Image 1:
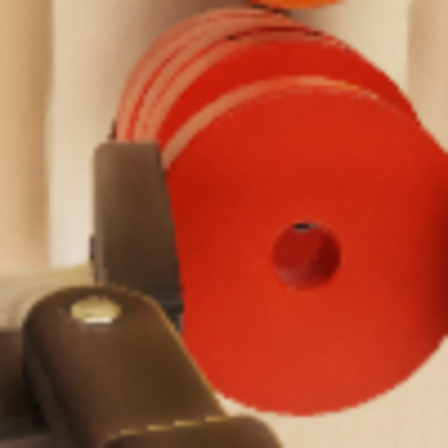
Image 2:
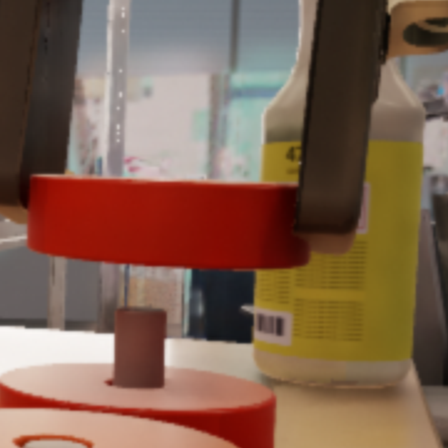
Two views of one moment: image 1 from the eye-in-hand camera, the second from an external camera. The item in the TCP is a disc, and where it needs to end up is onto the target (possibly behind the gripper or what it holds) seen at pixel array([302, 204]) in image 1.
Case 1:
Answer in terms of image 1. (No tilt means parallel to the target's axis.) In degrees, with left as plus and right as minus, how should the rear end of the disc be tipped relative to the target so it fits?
-2°
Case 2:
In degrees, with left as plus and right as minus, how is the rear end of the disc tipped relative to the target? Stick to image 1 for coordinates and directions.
+2°
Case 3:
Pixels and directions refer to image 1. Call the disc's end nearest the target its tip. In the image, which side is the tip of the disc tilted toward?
Right
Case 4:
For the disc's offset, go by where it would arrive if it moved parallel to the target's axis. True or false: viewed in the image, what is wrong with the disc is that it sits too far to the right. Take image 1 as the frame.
False
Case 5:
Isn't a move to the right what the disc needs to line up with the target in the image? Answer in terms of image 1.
Yes
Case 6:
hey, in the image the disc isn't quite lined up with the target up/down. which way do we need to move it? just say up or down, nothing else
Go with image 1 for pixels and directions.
up
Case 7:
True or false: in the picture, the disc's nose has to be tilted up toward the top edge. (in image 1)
True
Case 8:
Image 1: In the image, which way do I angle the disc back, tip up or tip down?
Tip up
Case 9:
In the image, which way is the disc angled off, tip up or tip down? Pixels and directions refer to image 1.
Tip down
